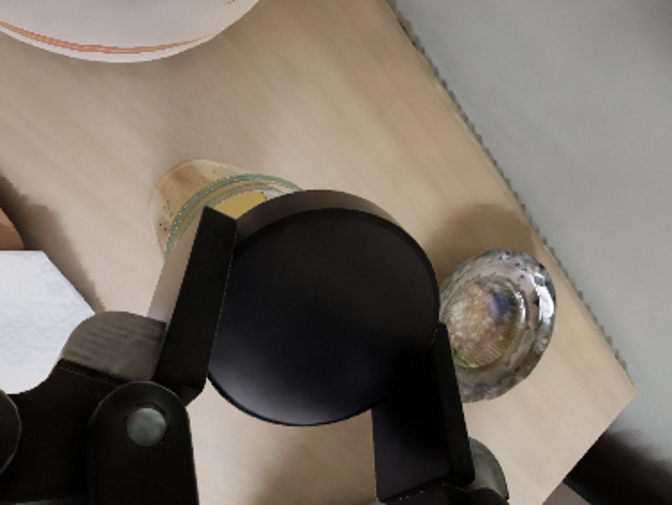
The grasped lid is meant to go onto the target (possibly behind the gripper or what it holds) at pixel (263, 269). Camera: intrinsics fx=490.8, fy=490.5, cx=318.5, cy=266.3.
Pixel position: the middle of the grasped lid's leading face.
(311, 300)
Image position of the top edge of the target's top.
(260, 181)
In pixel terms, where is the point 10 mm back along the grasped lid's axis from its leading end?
(322, 323)
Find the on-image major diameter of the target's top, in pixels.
175
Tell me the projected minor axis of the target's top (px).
161
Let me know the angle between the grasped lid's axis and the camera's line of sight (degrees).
31
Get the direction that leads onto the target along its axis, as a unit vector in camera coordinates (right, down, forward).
[-0.37, -0.26, 0.89]
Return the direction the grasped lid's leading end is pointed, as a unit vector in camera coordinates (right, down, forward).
[-0.22, -0.41, 0.89]
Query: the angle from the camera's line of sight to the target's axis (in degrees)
22
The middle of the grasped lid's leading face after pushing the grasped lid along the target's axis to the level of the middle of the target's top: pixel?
(278, 270)
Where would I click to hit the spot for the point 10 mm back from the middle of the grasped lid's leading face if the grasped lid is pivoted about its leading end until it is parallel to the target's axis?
(329, 316)
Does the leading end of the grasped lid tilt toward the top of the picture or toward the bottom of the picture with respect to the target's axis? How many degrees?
9° up
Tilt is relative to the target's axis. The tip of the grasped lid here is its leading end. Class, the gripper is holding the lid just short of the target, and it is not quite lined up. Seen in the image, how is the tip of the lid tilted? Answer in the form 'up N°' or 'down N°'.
up 9°
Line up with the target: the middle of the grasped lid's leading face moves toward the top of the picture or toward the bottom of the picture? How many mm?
0.7 mm up
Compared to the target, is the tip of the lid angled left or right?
Right.
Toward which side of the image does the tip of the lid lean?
Right
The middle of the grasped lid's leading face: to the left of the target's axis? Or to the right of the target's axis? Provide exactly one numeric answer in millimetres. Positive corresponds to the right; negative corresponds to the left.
4.1
